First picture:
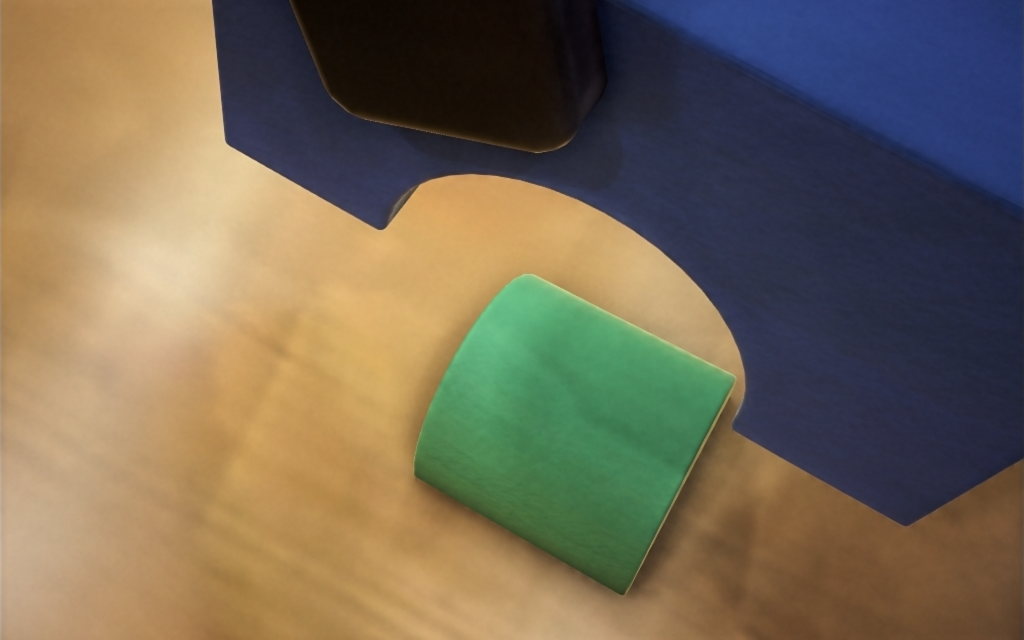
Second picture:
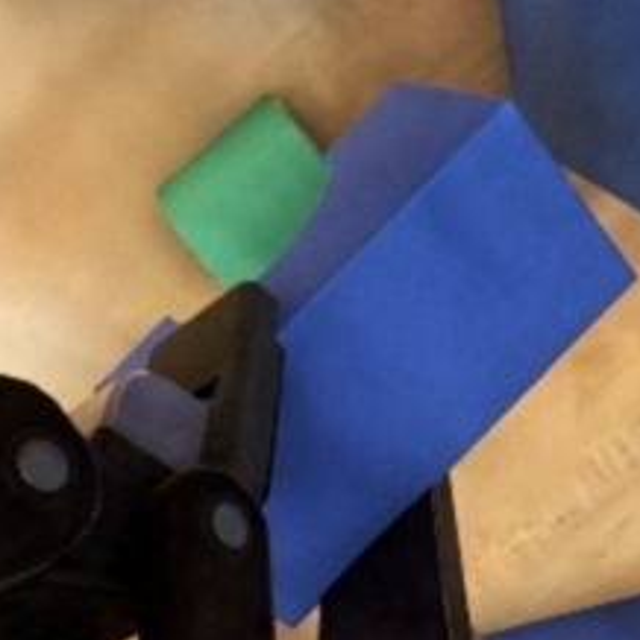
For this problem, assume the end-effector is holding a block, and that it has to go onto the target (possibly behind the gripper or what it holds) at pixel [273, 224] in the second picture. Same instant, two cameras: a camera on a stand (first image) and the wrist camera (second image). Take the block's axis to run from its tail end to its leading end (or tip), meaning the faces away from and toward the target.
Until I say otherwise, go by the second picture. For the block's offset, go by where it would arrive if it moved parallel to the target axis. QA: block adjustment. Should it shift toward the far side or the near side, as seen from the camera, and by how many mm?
Near side, 1.5 mm
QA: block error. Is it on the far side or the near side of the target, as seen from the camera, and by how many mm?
Far side, 1.5 mm
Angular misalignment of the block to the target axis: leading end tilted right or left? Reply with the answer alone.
Left
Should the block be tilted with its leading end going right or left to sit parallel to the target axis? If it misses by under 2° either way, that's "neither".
Right
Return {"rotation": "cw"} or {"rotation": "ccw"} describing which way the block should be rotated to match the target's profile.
{"rotation": "cw"}
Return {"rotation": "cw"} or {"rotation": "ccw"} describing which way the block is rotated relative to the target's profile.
{"rotation": "ccw"}
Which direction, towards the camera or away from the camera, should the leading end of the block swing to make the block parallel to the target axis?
Towards
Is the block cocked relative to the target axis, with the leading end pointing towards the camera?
No
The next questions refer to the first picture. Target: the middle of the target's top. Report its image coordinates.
(591, 369)
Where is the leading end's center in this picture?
(628, 204)
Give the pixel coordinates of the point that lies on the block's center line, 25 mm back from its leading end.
(715, 28)
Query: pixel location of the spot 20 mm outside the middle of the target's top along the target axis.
(610, 286)
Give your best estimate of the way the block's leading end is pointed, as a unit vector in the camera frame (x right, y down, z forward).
[-0.19, 0.49, 0.85]
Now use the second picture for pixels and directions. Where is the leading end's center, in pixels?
(313, 300)
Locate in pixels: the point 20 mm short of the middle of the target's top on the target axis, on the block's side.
(288, 259)
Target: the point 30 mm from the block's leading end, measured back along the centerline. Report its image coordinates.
(372, 364)
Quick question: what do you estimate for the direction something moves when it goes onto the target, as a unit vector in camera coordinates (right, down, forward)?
[-0.25, -0.46, 0.85]
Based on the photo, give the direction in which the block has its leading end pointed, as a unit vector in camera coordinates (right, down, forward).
[-0.35, -0.34, 0.87]
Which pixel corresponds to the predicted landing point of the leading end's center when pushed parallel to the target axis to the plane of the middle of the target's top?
(280, 228)
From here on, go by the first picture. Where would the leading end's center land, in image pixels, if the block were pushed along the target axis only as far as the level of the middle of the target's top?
(589, 380)
